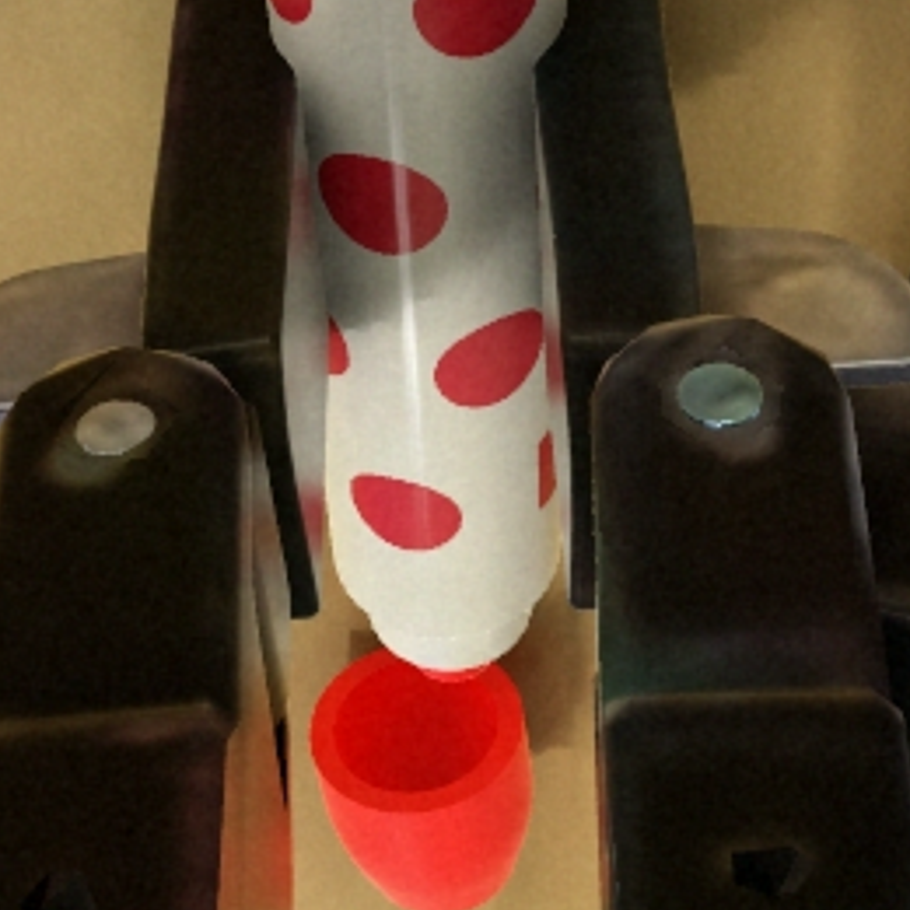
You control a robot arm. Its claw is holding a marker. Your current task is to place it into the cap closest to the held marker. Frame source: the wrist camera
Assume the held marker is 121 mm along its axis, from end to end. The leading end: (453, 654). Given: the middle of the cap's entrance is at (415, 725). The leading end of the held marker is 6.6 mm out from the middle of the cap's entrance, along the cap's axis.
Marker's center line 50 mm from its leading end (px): (429, 228)
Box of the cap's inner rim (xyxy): [334, 660, 497, 791]
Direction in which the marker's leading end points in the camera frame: [0.07, 0.56, 0.82]
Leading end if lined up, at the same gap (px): (404, 674)
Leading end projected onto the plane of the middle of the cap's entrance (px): (462, 705)
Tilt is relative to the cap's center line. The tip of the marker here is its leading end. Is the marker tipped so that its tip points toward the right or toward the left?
Its tip points toward the left.
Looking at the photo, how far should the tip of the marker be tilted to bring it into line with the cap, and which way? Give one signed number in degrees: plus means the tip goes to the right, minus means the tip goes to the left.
4.0°
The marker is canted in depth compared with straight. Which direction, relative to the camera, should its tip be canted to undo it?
Toward the camera
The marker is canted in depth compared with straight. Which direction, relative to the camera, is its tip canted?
Away from the camera
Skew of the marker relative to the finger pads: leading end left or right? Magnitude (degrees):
Left, 0.7°
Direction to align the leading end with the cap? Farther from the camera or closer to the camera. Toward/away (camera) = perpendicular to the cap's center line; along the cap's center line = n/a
Closer
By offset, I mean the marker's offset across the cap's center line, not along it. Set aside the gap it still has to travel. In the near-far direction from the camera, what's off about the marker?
It's too far from the camera.
